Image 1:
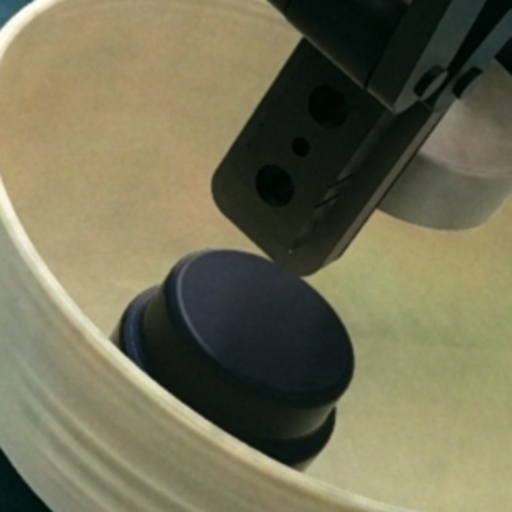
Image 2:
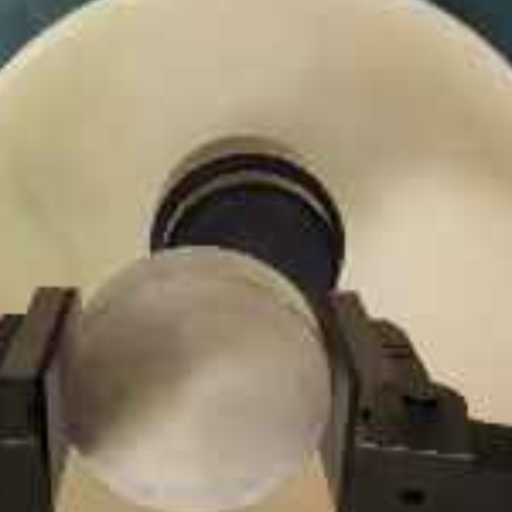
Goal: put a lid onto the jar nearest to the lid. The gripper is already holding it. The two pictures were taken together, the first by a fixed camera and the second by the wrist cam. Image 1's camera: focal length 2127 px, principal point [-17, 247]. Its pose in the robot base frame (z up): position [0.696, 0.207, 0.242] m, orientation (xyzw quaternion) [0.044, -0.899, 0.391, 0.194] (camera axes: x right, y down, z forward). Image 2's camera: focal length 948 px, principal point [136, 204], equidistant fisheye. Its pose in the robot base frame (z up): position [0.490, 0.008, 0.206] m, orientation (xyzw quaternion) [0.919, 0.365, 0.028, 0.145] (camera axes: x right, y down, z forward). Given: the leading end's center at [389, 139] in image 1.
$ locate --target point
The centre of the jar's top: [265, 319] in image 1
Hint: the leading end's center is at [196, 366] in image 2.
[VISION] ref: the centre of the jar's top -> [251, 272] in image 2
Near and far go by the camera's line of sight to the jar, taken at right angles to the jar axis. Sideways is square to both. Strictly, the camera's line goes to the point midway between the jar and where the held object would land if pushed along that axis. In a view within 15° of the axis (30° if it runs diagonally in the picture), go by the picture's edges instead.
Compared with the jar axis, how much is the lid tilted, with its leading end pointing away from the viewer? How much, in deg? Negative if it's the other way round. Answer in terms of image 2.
1
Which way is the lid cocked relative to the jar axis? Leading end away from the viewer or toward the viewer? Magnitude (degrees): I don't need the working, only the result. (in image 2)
Away, 1 deg
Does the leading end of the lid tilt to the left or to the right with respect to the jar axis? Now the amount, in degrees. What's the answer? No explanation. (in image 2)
0 deg
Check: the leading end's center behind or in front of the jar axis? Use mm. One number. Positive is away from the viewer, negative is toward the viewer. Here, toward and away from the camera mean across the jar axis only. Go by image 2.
2
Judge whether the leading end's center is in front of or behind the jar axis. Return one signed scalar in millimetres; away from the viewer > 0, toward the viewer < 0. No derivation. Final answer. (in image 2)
2
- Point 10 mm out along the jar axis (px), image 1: [294, 277]
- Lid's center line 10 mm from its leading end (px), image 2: [197, 395]
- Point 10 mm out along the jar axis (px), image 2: [255, 292]
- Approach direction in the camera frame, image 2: [0.05, -0.29, 0.96]
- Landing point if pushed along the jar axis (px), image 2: [196, 286]
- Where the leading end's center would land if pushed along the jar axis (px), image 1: [286, 286]
